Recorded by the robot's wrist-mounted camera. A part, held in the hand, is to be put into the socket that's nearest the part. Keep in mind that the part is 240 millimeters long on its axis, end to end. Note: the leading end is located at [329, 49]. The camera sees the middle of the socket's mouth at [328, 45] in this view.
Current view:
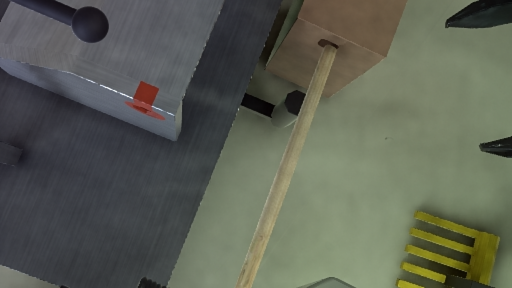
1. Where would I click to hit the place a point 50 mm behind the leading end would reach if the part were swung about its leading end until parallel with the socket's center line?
[300, 124]
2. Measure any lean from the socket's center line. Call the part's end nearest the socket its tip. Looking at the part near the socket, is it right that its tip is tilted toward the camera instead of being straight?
No
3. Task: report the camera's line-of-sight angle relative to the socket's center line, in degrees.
67 deg
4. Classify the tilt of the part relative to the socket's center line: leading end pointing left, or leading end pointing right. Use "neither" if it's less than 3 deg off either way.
neither
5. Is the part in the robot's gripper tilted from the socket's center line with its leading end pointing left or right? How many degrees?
left, 1 deg
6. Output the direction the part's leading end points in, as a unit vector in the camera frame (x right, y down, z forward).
[0.32, -0.76, 0.56]
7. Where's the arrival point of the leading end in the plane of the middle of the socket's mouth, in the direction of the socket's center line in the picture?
[332, 44]
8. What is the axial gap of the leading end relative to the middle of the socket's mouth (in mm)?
3.9 mm
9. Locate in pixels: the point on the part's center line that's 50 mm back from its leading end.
[308, 109]
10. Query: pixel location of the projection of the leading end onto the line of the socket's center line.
[325, 50]
